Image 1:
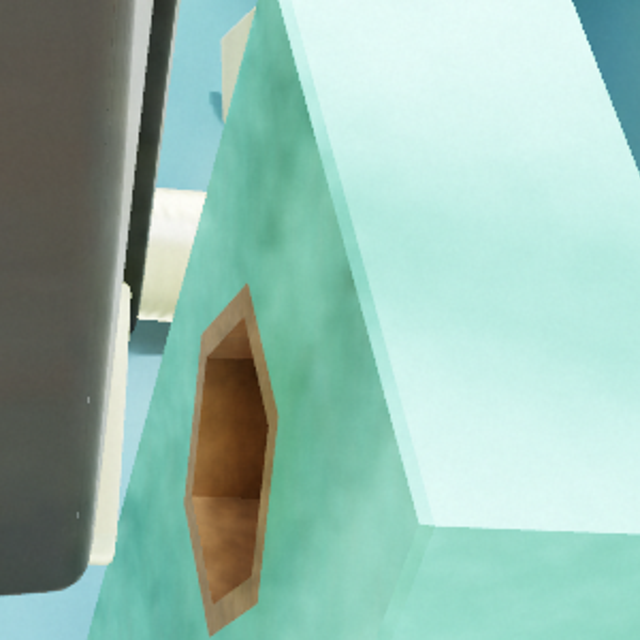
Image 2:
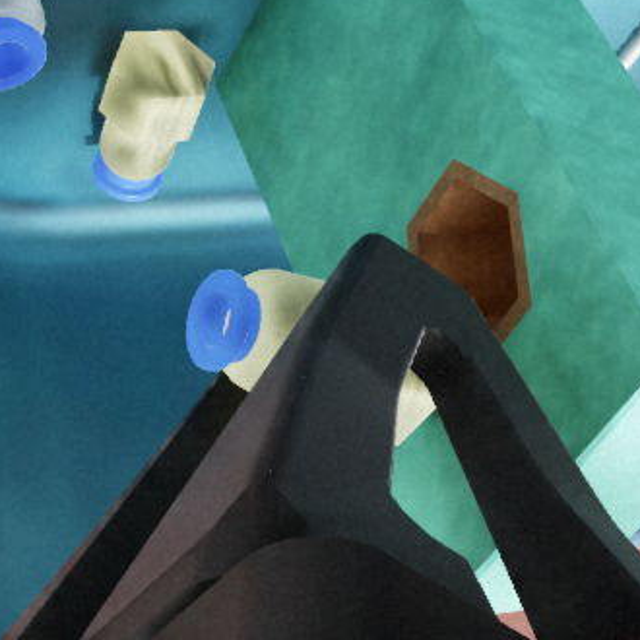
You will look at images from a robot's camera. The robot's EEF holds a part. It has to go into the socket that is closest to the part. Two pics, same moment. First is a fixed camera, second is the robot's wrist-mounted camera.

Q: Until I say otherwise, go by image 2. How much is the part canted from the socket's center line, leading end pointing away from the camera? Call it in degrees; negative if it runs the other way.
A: 3
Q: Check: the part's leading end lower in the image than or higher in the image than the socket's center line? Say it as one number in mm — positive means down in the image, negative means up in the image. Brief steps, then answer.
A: Leading end at [404, 361], socket at [465, 264]
Gap along the axis ≈ 9.7 mm
Pushed straight in, it lands at [473, 359]
Its miss has a component of 95.6 px down in the image
Scale that way ≈ 8.77 px/mm
Offset = 95.6 / 8.77 = 10.9 mm
=> 10.9
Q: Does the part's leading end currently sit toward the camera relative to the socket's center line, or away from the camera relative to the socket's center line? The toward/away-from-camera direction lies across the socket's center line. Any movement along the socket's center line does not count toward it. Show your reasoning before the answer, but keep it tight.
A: Image 2: leading end at [404, 361], socket at [465, 264]
Image 1: leading end at [122, 426], socket at [228, 462]
Let g be the gap along the axis, d the offset away from image 2's camera, and s the offset downward in image 2
s ≈ 10.9 mm
In image 2 it looks 6.9 mm out along the axis: 0.79 g + 0.61 d - 0.02 s = 6.9
In image 1 it looks -2.0 mm across the axis (down is positive): 0.99 d - 0.12 s = -2.0
Solving: g = 9.5 mm, d = -0.7 mm
=> toward
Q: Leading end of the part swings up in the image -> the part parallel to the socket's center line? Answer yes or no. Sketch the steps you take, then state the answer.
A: Leading end at [404, 361]
20 mm back along its center line: [258, 328]
If it were straight, that would be at [250, 367]
The difference has a component of 38.2 px up in the image
At about 9.63 px/mm, that's 38.2 / 9.63 = 4.0 mm
Its rear end leans asin(4.0 / 20) = 12° that way, so its leading end points down in the image
=> yes
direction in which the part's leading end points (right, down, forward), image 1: [0.99, 0.06, -0.14]
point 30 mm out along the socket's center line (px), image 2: [243, 263]
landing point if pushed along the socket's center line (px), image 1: [271, 432]
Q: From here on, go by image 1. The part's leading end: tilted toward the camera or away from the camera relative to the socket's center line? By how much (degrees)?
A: toward, 12 deg
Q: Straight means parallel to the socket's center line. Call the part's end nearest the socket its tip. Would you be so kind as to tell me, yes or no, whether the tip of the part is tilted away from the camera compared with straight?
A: No
